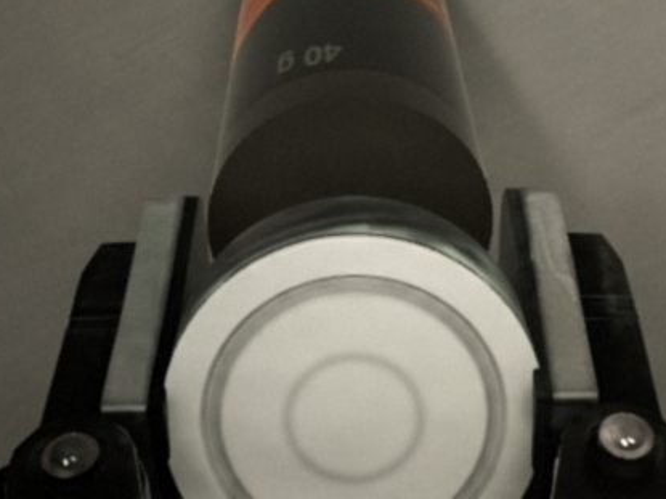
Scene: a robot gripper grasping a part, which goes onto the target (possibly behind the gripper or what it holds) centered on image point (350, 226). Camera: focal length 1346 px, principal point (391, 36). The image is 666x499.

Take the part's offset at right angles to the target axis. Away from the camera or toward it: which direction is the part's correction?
Away from the camera.
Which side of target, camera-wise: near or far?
Near.
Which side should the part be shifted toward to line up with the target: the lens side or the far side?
the far side
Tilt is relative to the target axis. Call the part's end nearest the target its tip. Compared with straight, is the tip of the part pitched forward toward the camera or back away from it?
The tip is pitched back away from the camera.
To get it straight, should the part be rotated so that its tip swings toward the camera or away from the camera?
Toward the camera
